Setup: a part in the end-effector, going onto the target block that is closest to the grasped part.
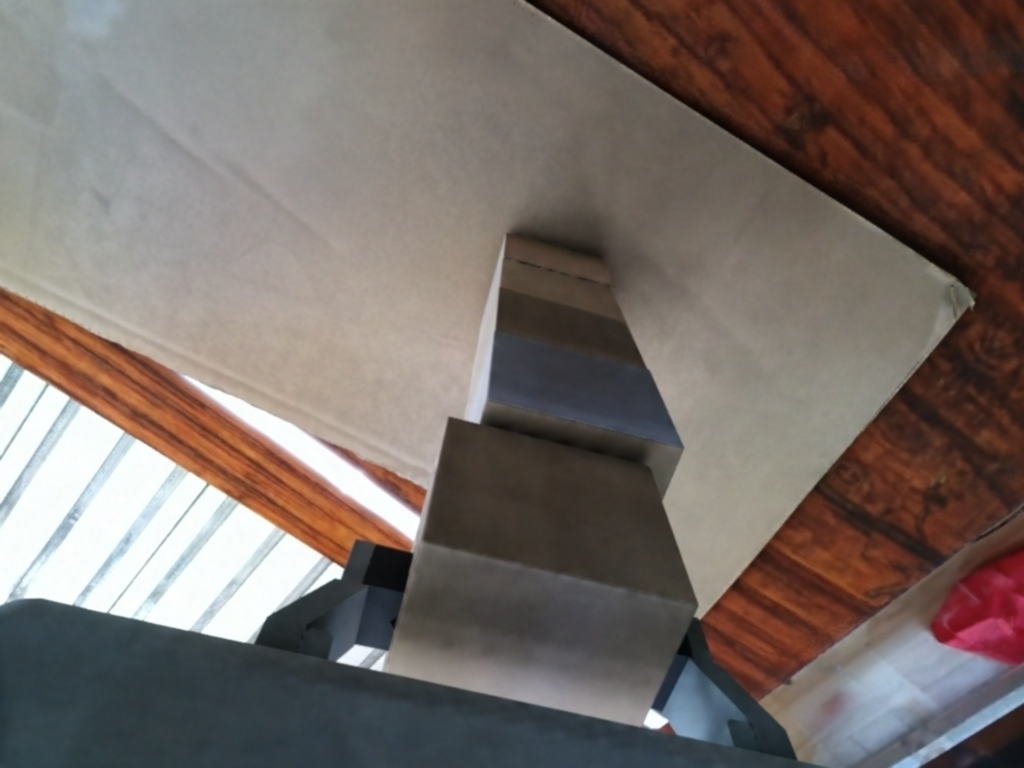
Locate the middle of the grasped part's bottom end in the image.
[521, 529]

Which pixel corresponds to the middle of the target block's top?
[556, 512]

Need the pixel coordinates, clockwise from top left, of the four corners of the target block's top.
[484, 398], [686, 447], [618, 612], [436, 571]

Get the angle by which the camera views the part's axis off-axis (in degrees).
34°

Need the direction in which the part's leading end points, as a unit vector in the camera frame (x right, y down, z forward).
[0.00, -0.38, 0.93]

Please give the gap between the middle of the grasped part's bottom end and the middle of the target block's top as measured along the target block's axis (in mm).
3.3 mm

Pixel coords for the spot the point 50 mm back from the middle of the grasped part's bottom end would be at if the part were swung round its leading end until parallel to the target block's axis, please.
[521, 655]

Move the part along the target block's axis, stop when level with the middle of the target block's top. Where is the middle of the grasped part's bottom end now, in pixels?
[521, 522]

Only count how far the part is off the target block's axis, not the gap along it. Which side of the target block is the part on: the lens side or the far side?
the far side

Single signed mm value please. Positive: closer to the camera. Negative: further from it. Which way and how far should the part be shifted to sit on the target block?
3.2

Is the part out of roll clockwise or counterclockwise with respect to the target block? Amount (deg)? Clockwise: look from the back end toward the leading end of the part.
Clockwise, 1°

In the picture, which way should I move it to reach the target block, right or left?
right

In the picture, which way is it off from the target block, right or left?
left
